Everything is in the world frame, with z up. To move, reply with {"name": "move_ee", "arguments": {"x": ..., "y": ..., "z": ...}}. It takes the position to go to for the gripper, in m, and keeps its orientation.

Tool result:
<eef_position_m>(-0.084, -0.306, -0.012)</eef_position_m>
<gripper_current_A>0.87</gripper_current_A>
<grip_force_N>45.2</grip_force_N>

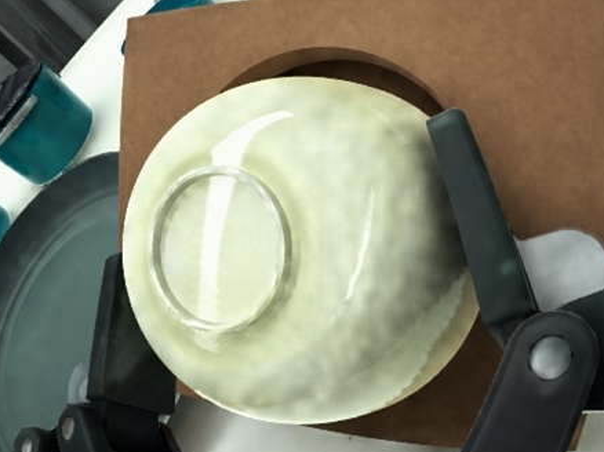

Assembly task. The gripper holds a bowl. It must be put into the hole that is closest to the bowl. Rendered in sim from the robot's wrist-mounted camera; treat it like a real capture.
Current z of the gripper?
-0.012
